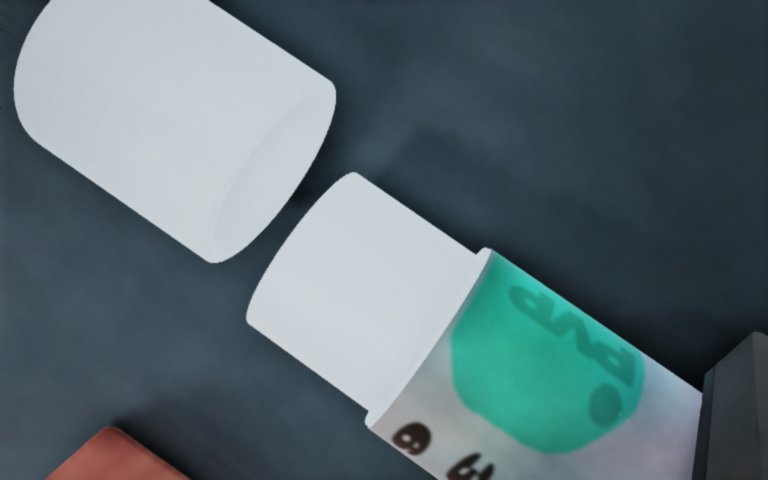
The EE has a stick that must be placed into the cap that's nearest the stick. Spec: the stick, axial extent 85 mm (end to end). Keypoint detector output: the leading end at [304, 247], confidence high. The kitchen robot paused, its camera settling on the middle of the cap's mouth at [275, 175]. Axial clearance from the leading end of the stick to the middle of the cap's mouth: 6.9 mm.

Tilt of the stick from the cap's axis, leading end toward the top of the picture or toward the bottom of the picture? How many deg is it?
Up, 0.7°

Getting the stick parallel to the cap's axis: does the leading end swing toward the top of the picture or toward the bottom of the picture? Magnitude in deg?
Down, 0.7°

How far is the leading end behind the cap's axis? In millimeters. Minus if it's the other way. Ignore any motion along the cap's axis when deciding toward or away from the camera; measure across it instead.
1.5

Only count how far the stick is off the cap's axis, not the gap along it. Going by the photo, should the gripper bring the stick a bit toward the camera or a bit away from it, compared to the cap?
A bit toward the camera, 1.5 mm.

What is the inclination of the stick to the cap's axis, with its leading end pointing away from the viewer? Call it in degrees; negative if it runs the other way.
0.7

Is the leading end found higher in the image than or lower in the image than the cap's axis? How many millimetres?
Lower, 4.8 mm

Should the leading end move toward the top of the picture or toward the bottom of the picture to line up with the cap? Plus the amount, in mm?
Up, 4.8 mm
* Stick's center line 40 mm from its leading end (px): [610, 464]
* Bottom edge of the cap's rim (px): [220, 252]
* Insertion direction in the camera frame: [-0.83, -0.56, 0.07]
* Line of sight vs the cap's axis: 74.0°
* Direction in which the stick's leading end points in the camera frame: [-0.82, -0.57, 0.08]
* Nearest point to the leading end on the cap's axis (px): [327, 210]
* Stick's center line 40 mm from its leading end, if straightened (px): [611, 458]
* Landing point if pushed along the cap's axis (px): [253, 212]
